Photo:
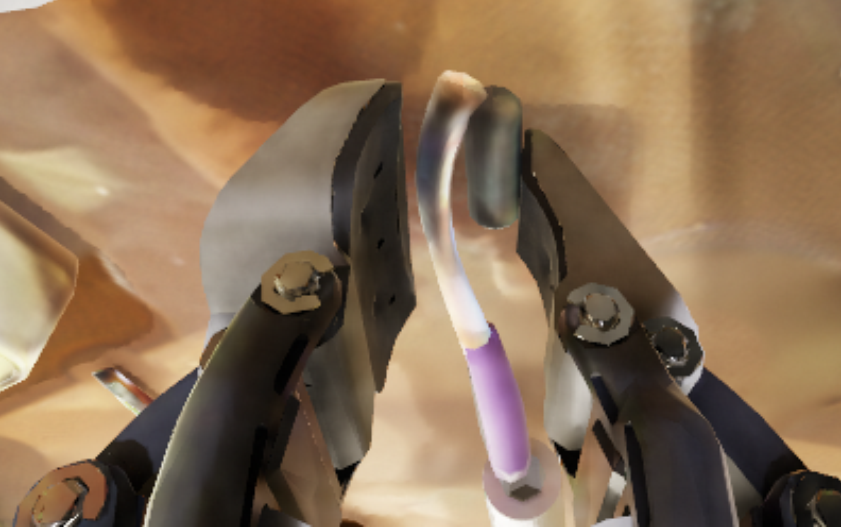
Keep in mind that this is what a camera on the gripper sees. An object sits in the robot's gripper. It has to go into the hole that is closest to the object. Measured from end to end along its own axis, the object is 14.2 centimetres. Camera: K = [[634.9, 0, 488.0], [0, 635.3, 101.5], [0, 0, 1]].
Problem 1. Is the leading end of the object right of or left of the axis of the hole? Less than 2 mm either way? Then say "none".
left
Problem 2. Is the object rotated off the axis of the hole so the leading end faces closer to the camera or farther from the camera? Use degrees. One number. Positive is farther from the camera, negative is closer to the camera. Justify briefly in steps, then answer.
Leading end at [510, 460]
50 mm back along its center line: [494, 367]
If it were straight, that would be at [496, 368]
The difference has a component of 1.8 px farther from the camera
At about 3.41 px/mm, that's 1.8 / 3.41 = 0.5 mm
Its rear end leans asin(0.5 / 50) = 1° that way, so its leading end points closer to the camera
Answer: -1
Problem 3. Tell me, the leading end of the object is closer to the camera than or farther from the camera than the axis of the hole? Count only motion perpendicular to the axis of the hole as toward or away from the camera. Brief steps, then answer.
Leading end at [510, 460], hole at [522, 475]
Gap along the axis ≈ 0.7 mm
Pushed straight in, it lands at [510, 461]
Its miss has a component of 15.8 px farther from the camera
Scale that way ≈ 3.37 px/mm
Offset = 15.8 / 3.37 = 4.7 mm
Answer: farther
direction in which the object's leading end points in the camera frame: [0.10, 0.82, 0.56]
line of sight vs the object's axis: 26°
